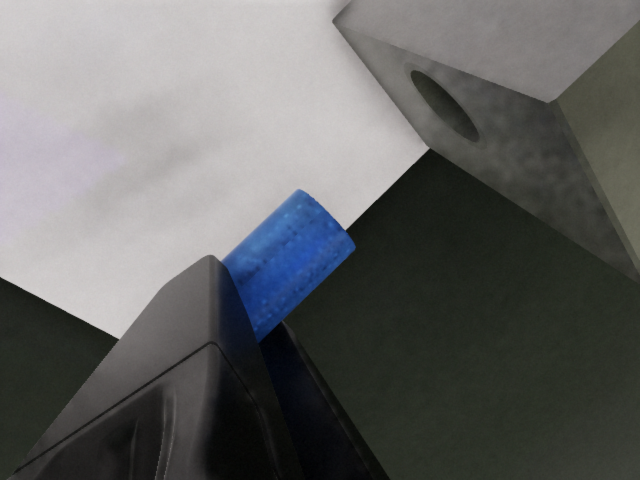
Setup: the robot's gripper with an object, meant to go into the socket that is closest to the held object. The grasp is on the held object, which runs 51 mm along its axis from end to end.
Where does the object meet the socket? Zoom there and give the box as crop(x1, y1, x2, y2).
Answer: crop(180, 40, 530, 390)
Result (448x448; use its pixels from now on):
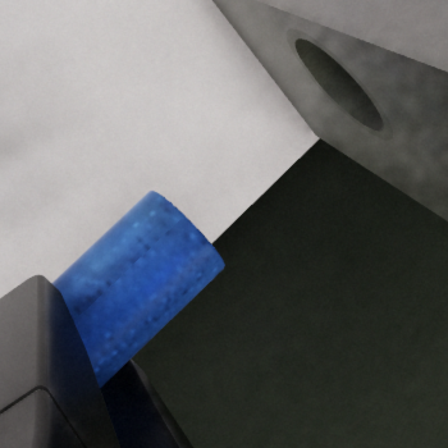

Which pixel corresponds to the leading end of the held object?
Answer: (190, 225)

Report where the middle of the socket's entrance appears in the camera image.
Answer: (338, 85)

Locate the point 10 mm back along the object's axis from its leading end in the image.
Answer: (137, 276)

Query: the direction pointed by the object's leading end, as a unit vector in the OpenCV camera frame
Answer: [0.72, -0.69, 0.09]

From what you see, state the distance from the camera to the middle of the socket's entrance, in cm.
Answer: 9.5 cm

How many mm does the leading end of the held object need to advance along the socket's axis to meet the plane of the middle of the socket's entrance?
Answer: 27 mm

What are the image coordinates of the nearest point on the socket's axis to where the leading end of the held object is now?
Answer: (192, 227)

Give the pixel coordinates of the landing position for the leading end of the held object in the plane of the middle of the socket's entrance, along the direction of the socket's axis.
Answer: (337, 84)

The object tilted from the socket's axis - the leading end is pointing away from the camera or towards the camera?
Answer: away
